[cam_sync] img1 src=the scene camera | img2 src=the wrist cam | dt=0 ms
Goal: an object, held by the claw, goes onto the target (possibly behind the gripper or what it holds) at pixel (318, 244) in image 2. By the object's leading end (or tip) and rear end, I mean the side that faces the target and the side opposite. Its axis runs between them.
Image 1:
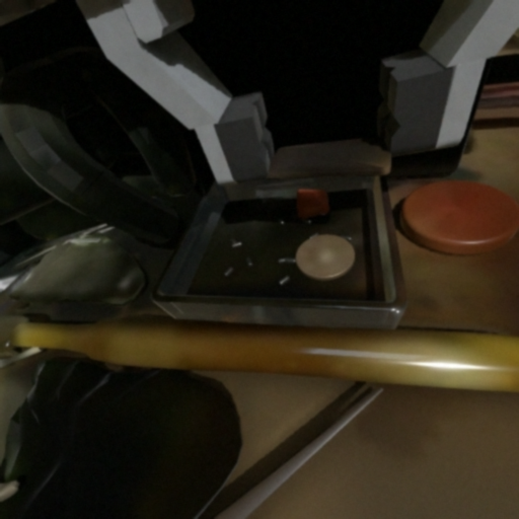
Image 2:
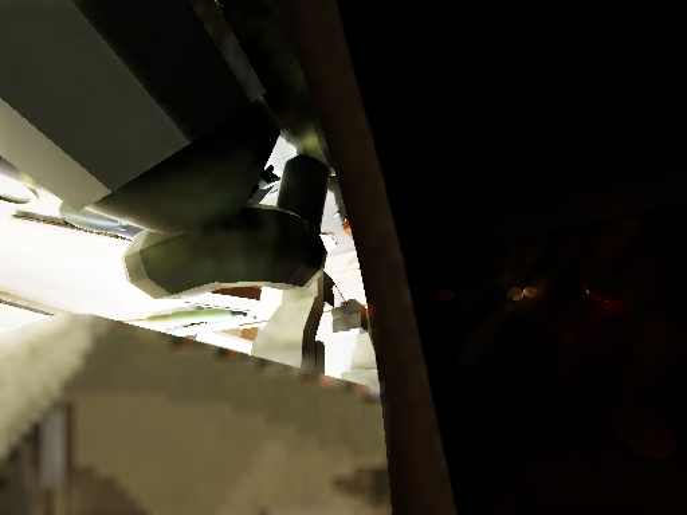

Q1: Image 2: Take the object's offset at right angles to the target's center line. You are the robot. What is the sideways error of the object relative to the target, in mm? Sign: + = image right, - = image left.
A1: +4.5 mm

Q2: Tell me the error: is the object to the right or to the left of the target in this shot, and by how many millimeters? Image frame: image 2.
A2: To the right, 4.5 millimeters

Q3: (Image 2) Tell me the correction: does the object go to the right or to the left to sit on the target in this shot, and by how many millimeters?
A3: To the left, 4.5 millimeters

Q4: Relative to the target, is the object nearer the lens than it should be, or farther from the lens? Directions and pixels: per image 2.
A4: Farther

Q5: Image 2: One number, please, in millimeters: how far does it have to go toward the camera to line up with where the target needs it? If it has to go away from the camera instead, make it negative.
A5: +0.7 mm
